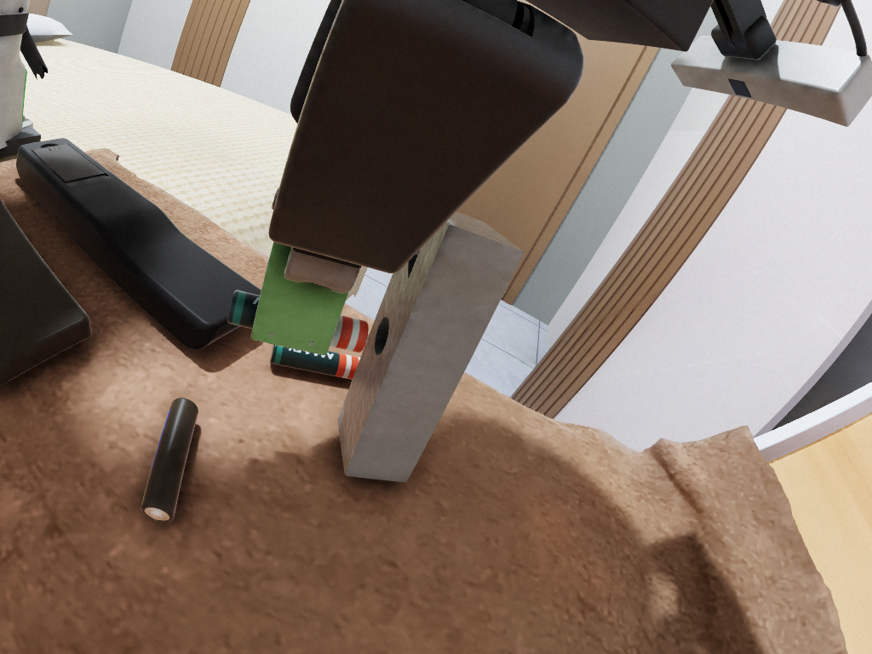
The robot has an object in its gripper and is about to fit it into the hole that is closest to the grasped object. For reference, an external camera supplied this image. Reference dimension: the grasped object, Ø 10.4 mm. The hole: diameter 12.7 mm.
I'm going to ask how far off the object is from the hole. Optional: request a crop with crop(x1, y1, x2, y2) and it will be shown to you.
crop(310, 290, 410, 390)
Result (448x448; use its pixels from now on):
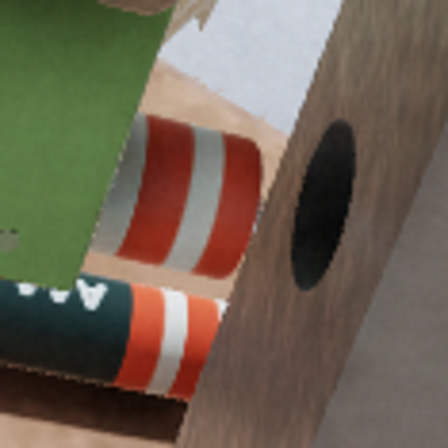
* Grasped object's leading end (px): (255, 213)
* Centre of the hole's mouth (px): (322, 204)
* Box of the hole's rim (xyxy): [291, 119, 355, 291]
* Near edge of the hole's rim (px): (348, 210)
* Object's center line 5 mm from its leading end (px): (189, 198)
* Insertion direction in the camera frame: [0.89, 0.23, 0.40]
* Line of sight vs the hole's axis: 73°
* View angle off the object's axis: 75°
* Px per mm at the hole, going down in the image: 13.9
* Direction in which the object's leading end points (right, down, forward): [0.89, 0.22, 0.40]
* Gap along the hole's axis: 4 mm
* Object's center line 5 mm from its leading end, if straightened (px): (189, 198)
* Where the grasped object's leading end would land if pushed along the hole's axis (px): (313, 227)
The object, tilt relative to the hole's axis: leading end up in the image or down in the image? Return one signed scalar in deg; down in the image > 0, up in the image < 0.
0
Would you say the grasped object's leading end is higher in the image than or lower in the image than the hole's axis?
Lower
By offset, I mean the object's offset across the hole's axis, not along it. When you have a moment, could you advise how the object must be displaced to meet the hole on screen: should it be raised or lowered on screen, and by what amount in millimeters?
Raised, 2 mm
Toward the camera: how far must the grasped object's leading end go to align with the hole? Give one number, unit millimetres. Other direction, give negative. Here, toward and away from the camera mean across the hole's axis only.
1
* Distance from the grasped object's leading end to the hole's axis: 2 mm
